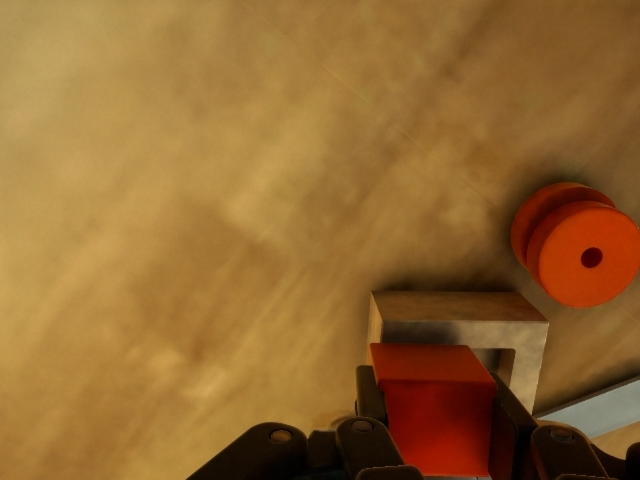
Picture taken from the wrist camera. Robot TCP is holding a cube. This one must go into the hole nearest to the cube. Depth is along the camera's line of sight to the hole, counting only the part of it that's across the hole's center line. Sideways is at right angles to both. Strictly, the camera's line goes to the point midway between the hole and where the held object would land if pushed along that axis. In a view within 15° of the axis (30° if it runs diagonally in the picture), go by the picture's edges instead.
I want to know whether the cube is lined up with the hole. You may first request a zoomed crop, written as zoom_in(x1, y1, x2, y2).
zoom_in(250, 170, 560, 480)
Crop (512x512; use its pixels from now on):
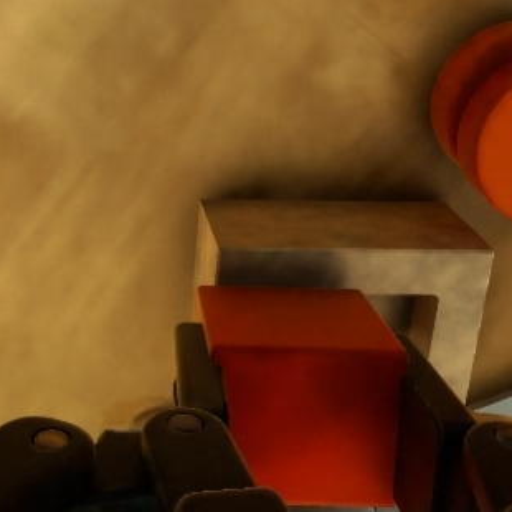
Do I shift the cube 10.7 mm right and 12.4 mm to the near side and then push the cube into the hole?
No. That move goes the wrong way. Tilt the cube's back end 12 degrees to the far side, pivoting on its leading end. Shift the cube 10.7 mm right and 12.4 mm to the far side. Then slide it straight in.
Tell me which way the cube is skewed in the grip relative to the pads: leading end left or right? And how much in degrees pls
0 degrees
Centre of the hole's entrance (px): (338, 365)
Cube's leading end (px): (275, 352)
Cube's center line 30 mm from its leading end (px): (303, 422)
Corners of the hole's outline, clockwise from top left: (255, 293), (439, 294), (415, 432), (241, 433)
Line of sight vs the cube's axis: 24 degrees
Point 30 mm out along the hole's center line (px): (388, 462)
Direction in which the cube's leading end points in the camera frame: [0.03, -0.13, 0.99]
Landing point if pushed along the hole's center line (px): (270, 340)
